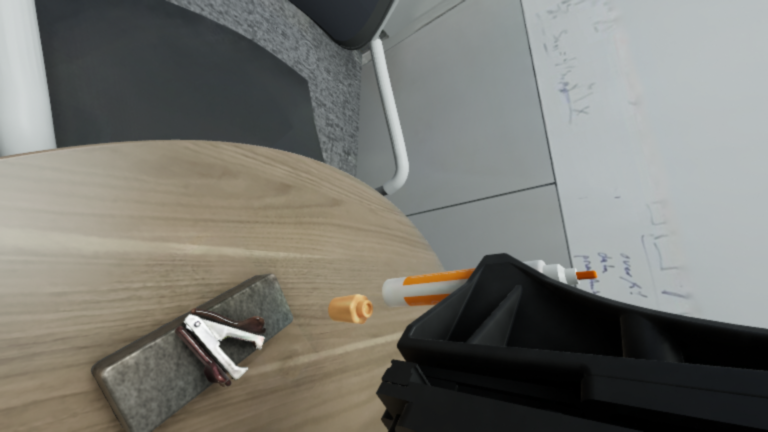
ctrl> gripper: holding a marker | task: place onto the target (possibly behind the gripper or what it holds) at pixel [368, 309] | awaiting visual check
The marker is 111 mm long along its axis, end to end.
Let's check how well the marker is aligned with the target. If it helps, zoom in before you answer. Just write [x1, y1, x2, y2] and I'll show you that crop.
[360, 240, 470, 350]
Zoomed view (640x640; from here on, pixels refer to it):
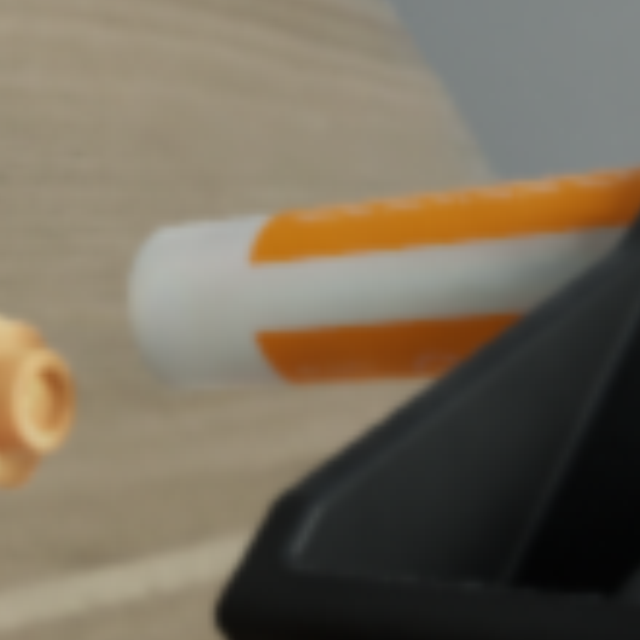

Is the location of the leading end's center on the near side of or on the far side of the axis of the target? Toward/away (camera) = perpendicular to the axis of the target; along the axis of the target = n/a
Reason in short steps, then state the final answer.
Leading end at (176, 308), target at (47, 401)
Gap along the axis ≈ 11.8 mm
Pushed straight on, it lands at (94, 311)
Its miss has a component of 47.8 px to the far side
Scale that way ≈ 5.72 px/mm
Offset = 47.8 / 5.72 = 8.4 mm
So: far side

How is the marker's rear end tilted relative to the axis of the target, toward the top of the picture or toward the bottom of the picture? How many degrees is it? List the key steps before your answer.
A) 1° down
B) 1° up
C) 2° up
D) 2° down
Leading end at (176, 308)
30 mm back along its center line: (408, 287)
If it were straight, that would be at (416, 297)
The difference has a component of 9.5 px toward the top of the picture
At about 10.28 px/mm, that's 9.5 / 10.28 = 0.9 mm
Its rear end leans asin(0.9 / 30) = 2° that way, so its leading end points toward the bottom of the picture
So: C
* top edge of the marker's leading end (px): (172, 227)
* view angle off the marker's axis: 51°
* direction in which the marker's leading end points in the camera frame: [-0.76, 0.23, 0.61]
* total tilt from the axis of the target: 3°
